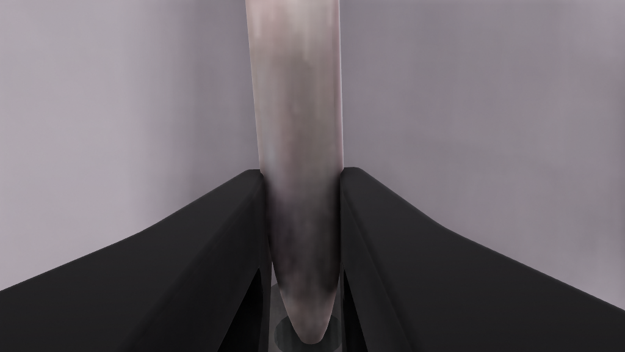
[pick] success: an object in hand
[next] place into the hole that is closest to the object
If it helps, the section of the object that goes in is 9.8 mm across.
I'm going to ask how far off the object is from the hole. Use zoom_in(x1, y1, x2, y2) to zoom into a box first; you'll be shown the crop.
zoom_in(170, 32, 490, 352)
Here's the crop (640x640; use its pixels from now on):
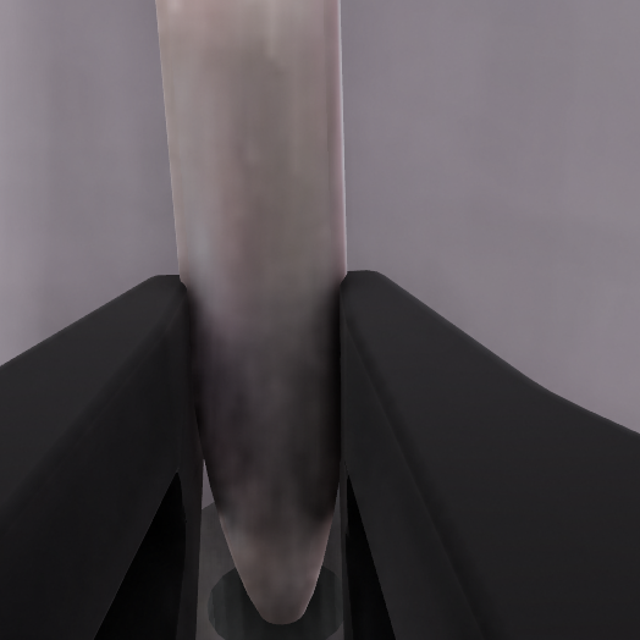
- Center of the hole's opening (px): [277, 602]
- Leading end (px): [282, 609]
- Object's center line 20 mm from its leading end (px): [268, 373]
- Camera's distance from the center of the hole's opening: 9.8 cm
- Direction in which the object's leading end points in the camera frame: [0.04, 0.91, 0.41]
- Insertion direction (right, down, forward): [0.04, 0.88, 0.48]
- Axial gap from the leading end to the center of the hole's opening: 0.9 mm
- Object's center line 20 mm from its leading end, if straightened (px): [268, 384]
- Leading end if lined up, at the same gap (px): [277, 593]
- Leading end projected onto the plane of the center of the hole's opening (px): [282, 618]

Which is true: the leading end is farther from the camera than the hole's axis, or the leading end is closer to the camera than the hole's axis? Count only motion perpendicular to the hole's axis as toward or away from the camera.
Closer

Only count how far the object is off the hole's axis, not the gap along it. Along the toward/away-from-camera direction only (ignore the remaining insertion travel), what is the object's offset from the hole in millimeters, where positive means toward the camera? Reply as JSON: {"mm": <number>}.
{"mm": 1.7}

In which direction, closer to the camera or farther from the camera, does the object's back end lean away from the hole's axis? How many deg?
4 degrees farther
